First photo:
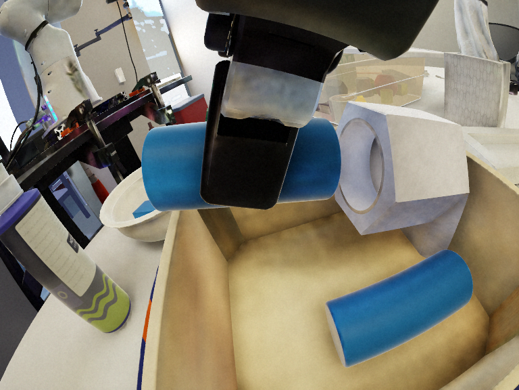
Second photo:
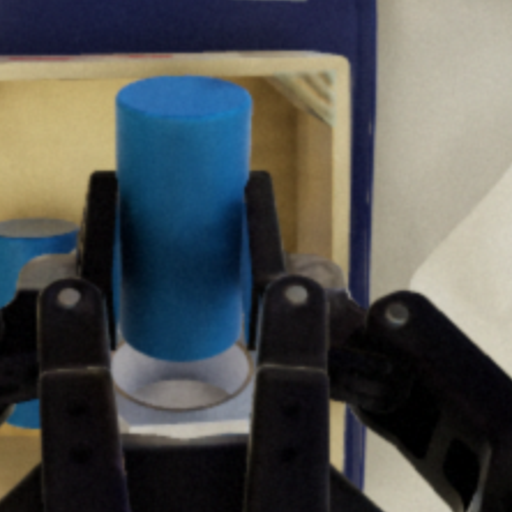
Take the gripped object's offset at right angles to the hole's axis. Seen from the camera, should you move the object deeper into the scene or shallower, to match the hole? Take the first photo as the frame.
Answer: Deeper
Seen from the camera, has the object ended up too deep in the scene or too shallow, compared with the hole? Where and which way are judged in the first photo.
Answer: Too shallow
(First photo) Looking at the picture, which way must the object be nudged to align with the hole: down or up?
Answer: Down
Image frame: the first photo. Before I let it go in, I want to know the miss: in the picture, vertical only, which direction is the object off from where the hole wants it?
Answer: Up
